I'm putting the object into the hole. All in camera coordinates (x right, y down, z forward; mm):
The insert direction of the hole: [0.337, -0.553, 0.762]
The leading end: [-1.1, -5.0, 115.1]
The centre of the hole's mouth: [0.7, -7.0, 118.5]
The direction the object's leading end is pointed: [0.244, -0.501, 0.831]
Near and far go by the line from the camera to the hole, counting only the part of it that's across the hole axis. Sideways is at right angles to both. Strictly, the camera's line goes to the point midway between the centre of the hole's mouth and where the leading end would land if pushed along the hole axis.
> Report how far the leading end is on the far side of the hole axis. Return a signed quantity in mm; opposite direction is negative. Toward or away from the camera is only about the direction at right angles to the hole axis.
0
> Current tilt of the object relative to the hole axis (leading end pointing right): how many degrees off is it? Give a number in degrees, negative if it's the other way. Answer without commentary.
-3
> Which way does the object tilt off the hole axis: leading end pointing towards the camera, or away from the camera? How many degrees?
away, 7°
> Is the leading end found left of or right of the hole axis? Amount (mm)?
0 mm
